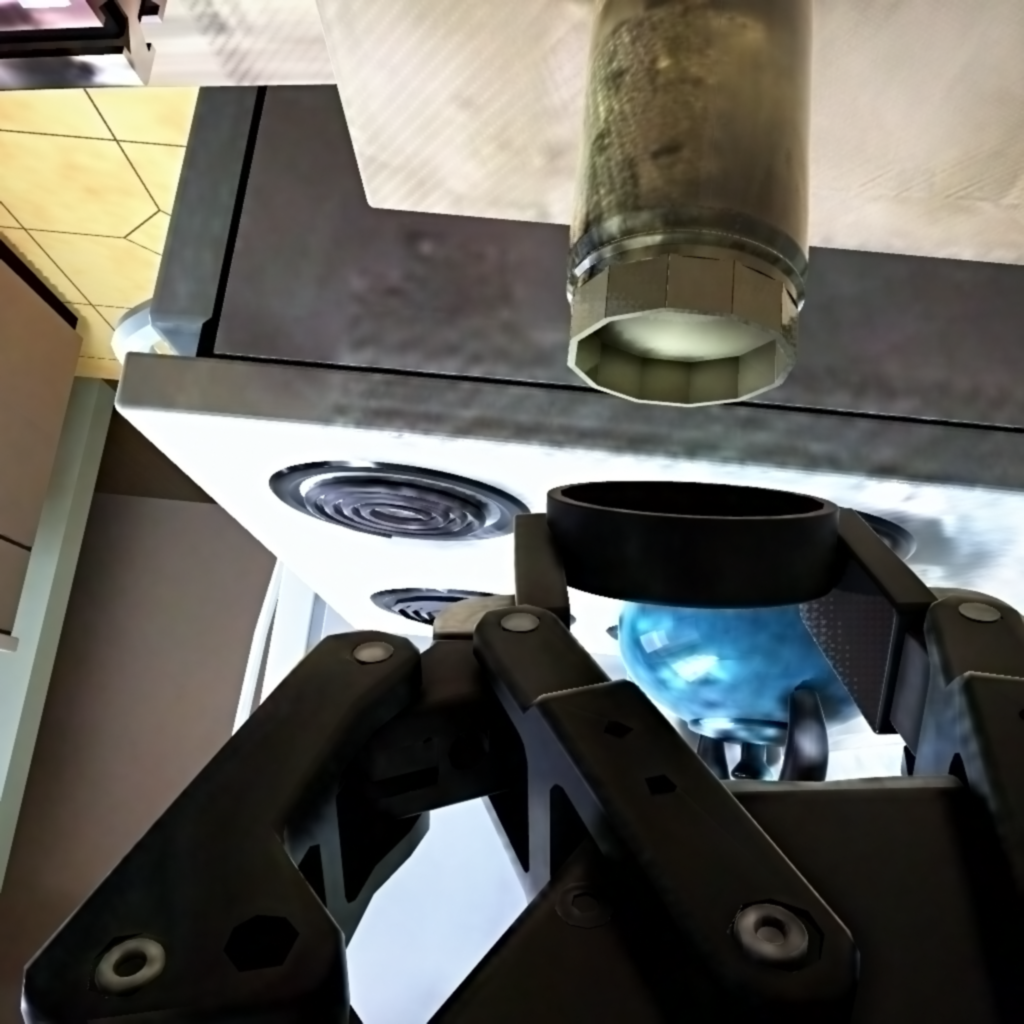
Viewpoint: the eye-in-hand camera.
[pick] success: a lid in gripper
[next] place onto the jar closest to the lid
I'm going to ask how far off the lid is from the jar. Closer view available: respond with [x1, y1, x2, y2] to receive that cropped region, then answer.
[420, 50, 1000, 630]
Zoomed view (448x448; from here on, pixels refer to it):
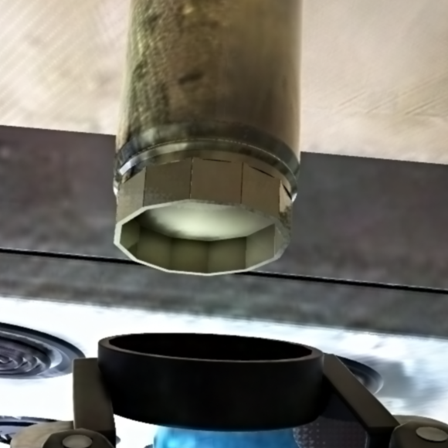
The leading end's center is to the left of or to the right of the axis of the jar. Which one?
right
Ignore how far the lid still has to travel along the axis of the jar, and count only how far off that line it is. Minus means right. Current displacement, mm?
-3.2 mm
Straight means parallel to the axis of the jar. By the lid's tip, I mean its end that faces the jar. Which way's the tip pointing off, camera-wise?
Toward the camera.
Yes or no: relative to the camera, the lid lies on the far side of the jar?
No
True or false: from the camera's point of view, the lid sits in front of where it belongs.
True
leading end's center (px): (208, 345)
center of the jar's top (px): (199, 241)
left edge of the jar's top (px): (112, 239)
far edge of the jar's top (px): (198, 275)
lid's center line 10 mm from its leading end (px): (205, 390)
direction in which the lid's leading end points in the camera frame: [0.03, -0.99, -0.15]
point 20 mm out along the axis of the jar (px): (194, 321)
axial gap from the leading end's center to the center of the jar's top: 28.1 mm
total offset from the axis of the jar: 8.6 mm
